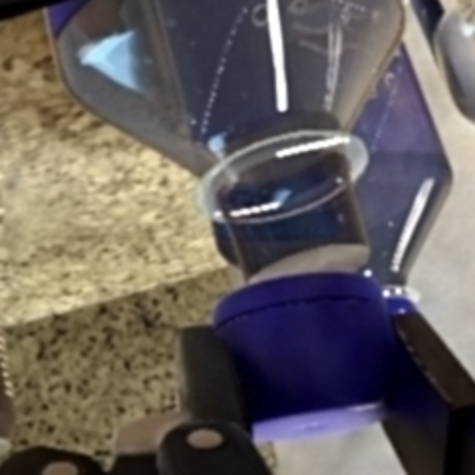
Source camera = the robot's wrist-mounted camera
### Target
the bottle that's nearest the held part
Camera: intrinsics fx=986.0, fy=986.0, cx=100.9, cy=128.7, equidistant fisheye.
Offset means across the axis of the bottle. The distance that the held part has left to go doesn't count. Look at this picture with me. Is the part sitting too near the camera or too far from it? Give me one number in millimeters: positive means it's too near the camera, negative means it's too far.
+6 mm
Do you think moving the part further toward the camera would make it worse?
Yes
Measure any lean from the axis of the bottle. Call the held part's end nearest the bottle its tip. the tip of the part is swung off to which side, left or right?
right
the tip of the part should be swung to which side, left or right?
left
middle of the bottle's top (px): x=309, y=272
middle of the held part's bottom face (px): x=296, y=299
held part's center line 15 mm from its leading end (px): x=307, y=385
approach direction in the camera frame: [-0.19, -0.85, 0.49]
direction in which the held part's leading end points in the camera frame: [-0.06, -0.88, 0.46]
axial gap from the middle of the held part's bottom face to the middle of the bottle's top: 6 mm
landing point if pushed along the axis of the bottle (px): x=287, y=267
